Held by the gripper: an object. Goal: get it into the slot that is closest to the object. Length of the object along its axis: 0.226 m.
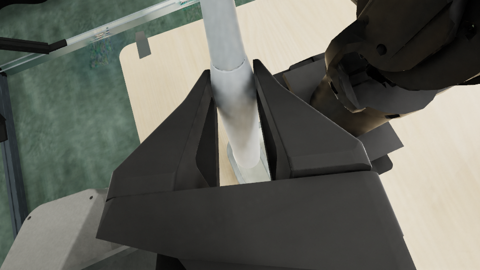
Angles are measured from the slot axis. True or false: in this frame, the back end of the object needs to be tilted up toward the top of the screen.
False
